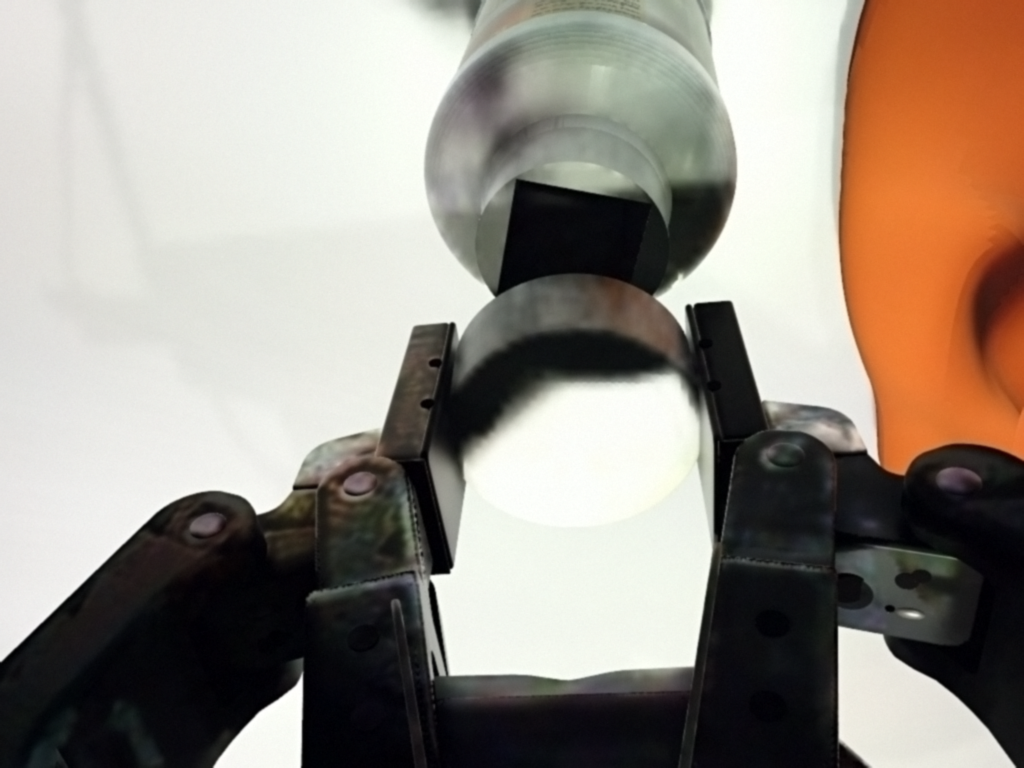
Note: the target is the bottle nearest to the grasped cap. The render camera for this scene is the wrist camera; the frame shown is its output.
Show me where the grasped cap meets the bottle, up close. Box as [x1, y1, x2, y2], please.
[270, 80, 840, 650]
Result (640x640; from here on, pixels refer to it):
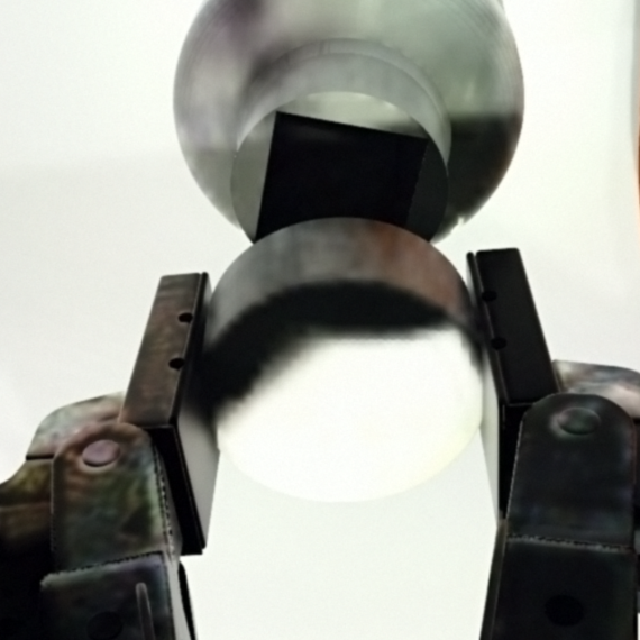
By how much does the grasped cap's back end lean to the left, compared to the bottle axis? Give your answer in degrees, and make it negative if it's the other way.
-4
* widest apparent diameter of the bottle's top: 219 px
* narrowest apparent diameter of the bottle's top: 190 px
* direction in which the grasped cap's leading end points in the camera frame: [0.03, -0.60, 0.80]
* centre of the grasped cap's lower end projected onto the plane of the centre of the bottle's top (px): (342, 300)
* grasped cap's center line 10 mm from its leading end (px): (341, 376)
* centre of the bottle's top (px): (338, 193)
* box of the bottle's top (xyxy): [230, 92, 449, 283]
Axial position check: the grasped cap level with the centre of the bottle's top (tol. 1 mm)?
no
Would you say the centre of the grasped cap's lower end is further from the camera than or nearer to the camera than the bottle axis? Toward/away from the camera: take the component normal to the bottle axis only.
further
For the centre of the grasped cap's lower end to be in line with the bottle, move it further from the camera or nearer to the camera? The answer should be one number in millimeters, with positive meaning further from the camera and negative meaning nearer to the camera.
-18.6
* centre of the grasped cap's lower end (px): (339, 333)
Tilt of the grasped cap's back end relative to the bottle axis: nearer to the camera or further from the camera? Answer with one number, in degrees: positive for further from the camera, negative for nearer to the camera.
-1
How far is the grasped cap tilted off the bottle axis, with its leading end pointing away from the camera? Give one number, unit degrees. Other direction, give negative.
1
